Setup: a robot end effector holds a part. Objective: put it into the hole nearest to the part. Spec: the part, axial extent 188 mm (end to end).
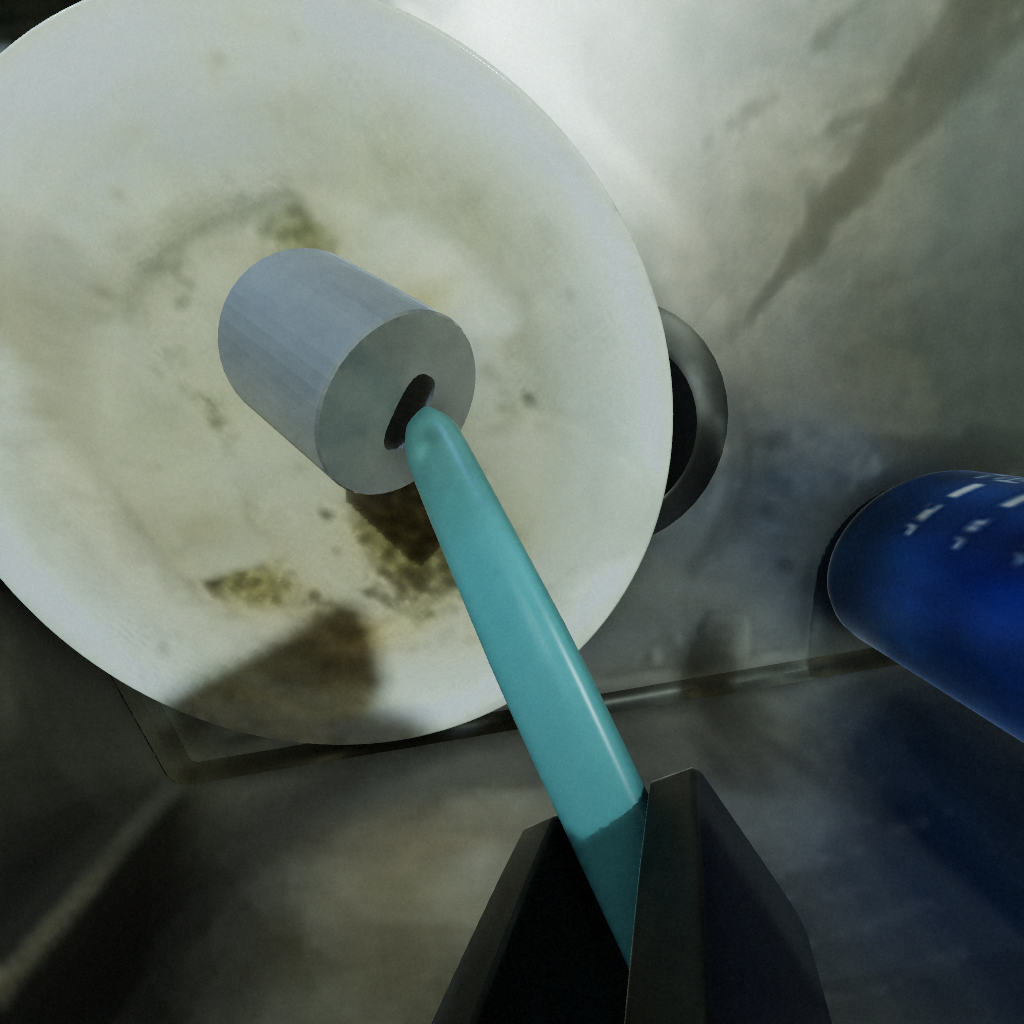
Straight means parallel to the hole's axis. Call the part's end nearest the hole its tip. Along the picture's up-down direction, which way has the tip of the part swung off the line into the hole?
Upward

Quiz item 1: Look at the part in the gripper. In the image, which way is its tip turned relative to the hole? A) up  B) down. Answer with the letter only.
A

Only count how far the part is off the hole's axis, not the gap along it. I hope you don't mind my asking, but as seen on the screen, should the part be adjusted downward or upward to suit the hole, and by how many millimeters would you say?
Downward, 0.8 mm

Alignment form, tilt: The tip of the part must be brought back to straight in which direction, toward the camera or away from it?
The tip must be brought back 9° toward the camera.

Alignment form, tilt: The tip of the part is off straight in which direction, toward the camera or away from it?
The tip is off straight by 9° away from the camera.

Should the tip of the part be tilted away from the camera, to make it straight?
No
